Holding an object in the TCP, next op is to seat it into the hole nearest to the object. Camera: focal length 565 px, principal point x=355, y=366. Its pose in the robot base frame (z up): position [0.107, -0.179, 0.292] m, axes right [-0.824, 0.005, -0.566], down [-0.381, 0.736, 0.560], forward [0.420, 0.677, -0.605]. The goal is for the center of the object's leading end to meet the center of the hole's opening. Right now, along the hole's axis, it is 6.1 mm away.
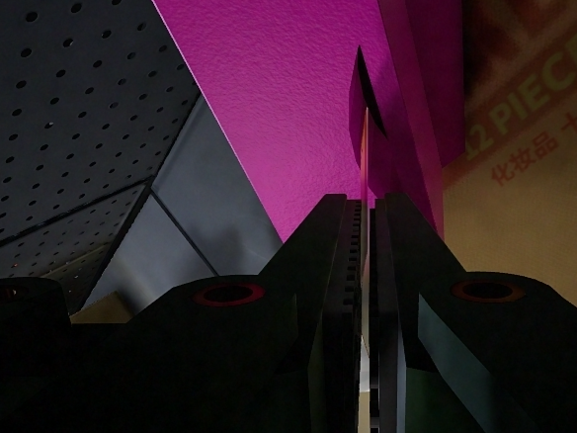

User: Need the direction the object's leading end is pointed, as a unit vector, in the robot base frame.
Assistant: [0.55, -0.14, -0.82]
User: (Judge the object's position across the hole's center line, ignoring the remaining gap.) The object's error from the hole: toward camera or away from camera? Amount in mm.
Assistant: Away from camera, 9.2 mm.
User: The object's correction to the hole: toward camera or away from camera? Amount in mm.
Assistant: Toward camera, 9.2 mm.
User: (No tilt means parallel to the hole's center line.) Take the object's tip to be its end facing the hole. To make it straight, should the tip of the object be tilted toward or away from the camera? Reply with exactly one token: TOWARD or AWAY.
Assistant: TOWARD
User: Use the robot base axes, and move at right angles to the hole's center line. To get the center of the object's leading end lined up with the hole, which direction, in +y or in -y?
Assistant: -y
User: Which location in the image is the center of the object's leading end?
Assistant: x=382, y=202
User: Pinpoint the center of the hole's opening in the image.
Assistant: x=373, y=156
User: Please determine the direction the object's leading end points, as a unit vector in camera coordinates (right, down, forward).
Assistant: [0.01, -0.77, 0.63]
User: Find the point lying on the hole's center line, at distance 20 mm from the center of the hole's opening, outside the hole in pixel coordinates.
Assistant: x=369, y=207
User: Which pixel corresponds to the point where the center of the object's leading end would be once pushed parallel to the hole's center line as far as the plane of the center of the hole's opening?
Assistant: x=383, y=188
